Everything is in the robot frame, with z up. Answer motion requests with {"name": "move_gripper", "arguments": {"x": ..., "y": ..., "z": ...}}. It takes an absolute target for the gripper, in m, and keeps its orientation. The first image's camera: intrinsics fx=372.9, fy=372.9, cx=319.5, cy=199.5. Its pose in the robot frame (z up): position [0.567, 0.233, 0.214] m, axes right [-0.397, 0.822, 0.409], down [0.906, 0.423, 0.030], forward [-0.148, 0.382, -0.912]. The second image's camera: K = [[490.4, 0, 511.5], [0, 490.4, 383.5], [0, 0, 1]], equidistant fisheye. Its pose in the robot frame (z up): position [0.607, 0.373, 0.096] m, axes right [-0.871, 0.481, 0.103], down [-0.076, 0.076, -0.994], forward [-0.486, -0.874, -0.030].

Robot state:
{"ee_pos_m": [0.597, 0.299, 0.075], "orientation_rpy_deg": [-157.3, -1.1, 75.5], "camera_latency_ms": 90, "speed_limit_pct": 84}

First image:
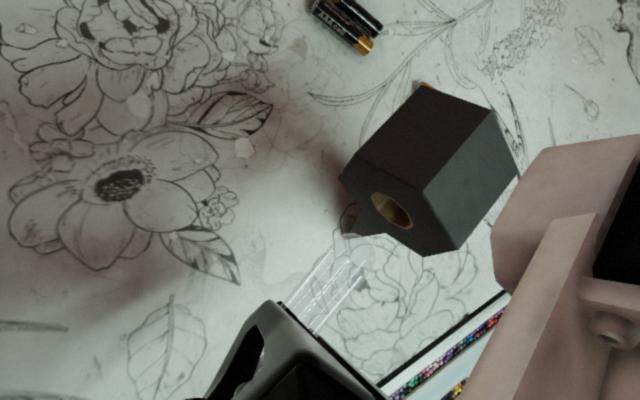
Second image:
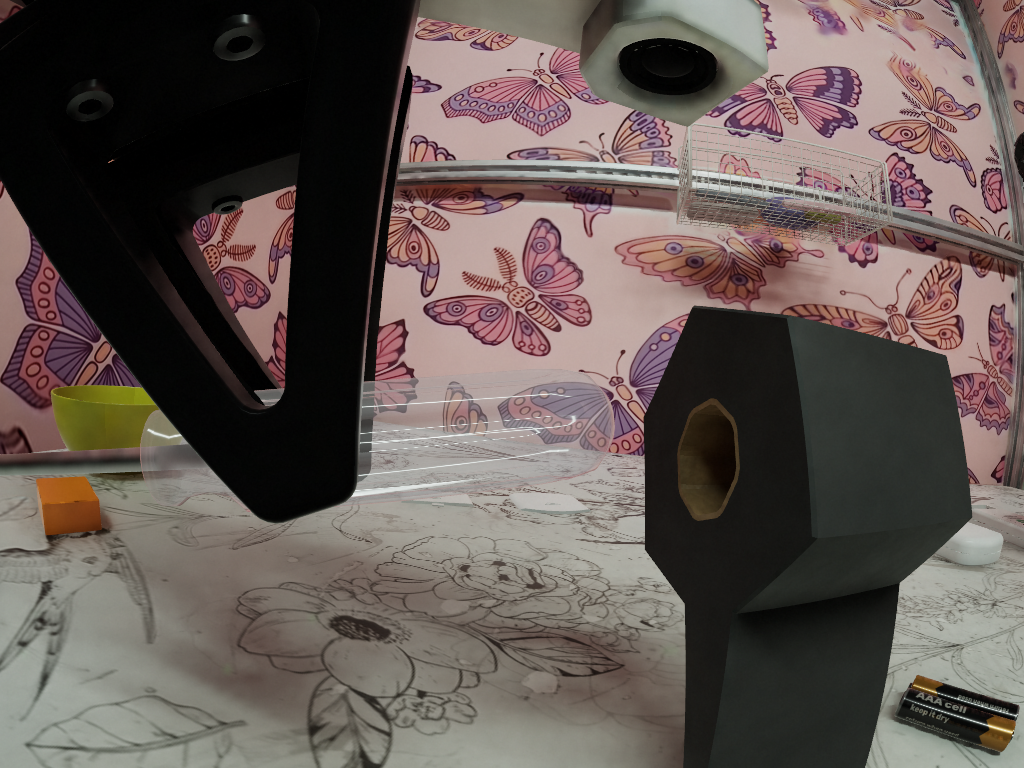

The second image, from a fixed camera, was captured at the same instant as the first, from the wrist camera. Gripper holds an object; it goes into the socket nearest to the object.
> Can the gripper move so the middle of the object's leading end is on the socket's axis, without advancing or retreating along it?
{"name": "move_gripper", "arguments": {"x": 0.598, "y": 0.302, "z": 0.069}}
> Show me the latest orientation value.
[-157.3, -1.1, 75.5]
